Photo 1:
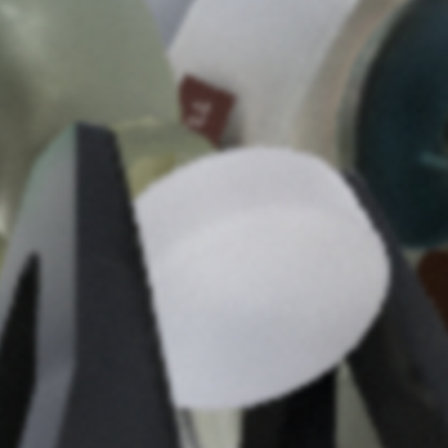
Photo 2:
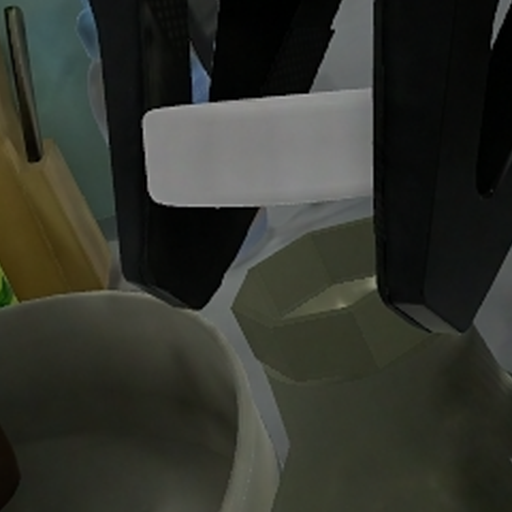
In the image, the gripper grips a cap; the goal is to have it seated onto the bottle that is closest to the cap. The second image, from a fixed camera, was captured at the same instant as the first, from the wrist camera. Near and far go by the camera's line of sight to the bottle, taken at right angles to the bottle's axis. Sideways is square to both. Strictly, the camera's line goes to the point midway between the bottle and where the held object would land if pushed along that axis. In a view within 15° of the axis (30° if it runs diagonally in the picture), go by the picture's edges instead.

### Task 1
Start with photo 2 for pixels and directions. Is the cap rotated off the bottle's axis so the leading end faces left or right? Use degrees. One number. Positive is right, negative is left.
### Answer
-20
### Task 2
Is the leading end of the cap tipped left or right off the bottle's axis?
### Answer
left
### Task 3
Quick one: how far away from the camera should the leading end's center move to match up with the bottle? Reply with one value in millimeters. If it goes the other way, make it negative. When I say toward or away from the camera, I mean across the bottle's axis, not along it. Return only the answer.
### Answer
2
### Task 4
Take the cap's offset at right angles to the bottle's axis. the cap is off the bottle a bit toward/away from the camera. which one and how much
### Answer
toward, 2 mm
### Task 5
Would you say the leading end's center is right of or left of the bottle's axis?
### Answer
left
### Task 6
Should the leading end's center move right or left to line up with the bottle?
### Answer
right
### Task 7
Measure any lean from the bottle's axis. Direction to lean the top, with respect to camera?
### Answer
Toward the camera.
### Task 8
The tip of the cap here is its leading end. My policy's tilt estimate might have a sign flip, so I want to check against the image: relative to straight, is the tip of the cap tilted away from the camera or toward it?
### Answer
The tip is tilted toward the camera.
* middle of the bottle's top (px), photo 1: x=167, y=234
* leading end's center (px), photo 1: x=227, y=250
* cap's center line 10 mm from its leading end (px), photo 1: x=254, y=312
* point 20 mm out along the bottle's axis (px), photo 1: x=259, y=296
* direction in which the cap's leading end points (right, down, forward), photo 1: [-0.26, -0.52, 0.81]
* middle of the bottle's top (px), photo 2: x=327, y=268
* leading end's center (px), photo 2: x=278, y=193
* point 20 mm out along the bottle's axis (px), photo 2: x=262, y=129
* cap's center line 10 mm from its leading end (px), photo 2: x=271, y=111
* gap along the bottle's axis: 12 mm
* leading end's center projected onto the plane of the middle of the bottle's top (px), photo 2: x=319, y=279
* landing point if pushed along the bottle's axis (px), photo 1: x=172, y=215
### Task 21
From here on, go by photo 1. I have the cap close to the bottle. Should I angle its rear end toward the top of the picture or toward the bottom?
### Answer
Top
